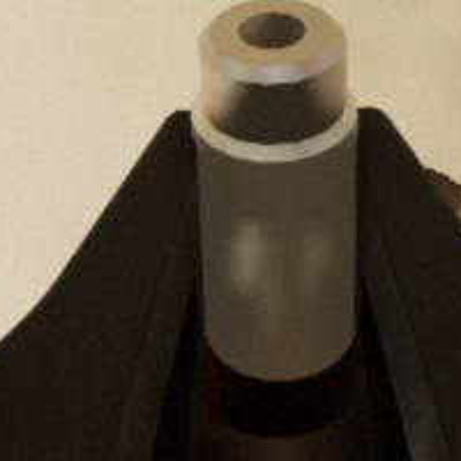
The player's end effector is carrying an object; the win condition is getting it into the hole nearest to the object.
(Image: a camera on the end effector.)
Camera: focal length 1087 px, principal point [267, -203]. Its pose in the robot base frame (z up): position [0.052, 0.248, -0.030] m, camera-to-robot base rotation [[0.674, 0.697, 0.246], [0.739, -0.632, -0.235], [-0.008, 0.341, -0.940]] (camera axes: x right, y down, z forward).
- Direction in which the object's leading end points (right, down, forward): [0.03, 0.94, 0.34]
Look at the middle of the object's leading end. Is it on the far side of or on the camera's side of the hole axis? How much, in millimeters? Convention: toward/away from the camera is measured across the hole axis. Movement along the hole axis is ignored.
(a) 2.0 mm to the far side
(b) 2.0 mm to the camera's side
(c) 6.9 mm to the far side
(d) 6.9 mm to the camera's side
a
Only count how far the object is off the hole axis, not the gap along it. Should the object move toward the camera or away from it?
toward
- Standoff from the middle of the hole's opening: 1.2 mm
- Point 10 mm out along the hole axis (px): [276, 277]
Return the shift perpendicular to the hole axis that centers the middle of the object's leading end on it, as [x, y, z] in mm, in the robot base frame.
[-0.2, -0.3, 2.0]
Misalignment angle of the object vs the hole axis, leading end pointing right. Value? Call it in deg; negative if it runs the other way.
+1
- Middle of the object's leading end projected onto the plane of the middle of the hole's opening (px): [280, 342]
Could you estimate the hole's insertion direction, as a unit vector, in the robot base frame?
[0.75, -0.66, 0.00]
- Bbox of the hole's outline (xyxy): [189, 292, 364, 437]
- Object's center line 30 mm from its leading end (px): [273, 69]
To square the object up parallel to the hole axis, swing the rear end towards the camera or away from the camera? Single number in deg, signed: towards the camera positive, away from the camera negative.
0
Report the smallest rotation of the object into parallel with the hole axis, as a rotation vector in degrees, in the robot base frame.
[0, 0, -1]
